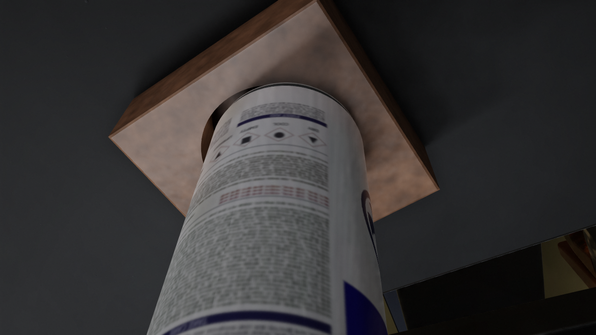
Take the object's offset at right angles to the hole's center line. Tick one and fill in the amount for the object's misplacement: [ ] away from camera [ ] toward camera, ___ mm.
Toward camera, 4.2 mm

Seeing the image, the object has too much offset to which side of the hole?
The right
